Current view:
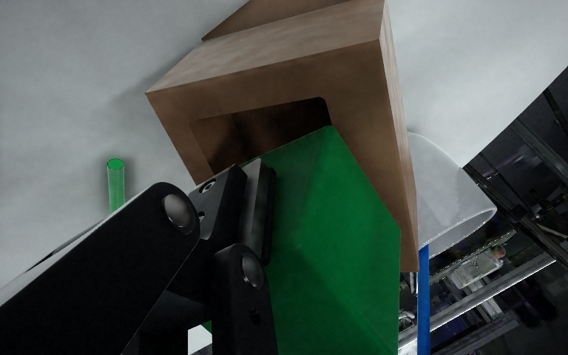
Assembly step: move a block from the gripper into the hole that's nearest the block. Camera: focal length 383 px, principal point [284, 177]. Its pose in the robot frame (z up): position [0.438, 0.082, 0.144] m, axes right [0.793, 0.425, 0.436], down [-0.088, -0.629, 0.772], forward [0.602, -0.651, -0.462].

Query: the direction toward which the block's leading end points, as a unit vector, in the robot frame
[0.70, 0.01, -0.72]
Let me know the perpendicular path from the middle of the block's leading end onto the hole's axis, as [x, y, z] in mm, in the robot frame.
[-11.4, 1.2, -11.0]
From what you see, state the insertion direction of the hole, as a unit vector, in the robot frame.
[0.69, 0.00, -0.72]
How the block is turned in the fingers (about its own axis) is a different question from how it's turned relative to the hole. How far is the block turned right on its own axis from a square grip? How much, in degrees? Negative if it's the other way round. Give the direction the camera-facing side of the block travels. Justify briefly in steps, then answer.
Across its leading end, its midline runs from [256, 218] to [370, 179]
Square in the fingers, that would run from [255, 217] to [370, 180]
So it's rolled about 1° left
Answer: -1
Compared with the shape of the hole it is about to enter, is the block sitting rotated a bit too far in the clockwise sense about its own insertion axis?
No
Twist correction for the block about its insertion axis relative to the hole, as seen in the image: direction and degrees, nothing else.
clockwise 17°
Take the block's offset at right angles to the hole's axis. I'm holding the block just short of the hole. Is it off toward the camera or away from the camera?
It's off away from the camera.
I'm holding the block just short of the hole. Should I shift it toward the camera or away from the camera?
I should shift it toward the camera.
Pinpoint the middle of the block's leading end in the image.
[308, 200]
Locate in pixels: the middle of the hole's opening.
[274, 170]
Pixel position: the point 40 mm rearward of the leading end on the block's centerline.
[281, 293]
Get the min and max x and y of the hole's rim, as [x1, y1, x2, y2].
[186, 95, 357, 223]
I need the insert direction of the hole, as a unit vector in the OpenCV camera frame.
[0.23, -0.62, 0.75]
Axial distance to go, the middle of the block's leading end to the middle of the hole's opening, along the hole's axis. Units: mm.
4.7 mm
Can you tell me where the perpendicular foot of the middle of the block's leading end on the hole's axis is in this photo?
[271, 178]
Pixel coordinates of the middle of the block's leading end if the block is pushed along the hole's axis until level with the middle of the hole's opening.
[310, 192]
